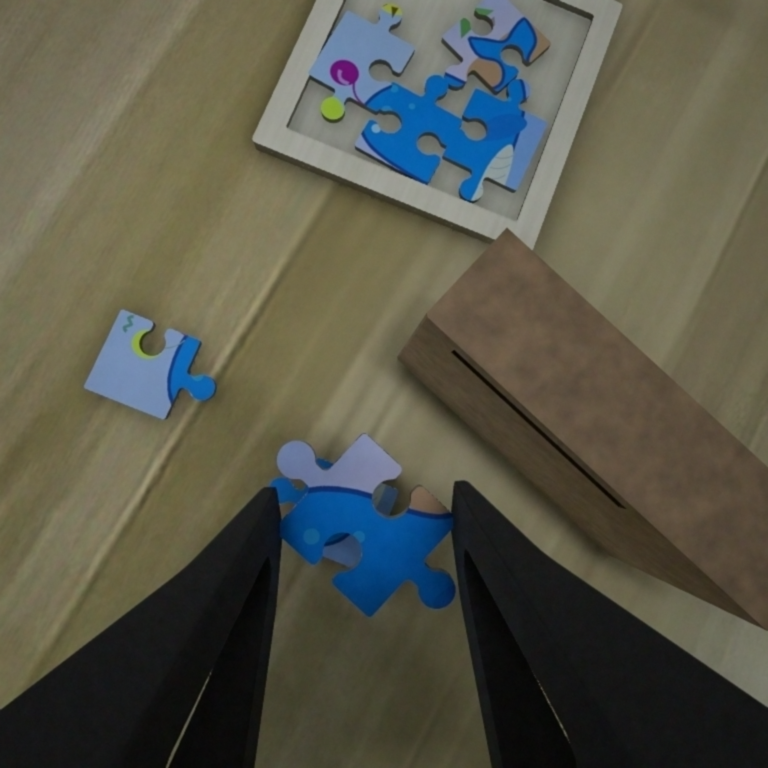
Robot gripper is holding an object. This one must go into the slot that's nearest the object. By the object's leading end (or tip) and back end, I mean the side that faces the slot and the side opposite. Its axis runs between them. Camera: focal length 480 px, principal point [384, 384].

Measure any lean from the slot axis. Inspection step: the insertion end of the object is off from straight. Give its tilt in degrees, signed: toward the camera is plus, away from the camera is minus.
5°

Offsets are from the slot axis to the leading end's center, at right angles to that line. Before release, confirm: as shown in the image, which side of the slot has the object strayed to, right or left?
Left

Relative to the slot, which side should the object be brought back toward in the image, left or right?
Right
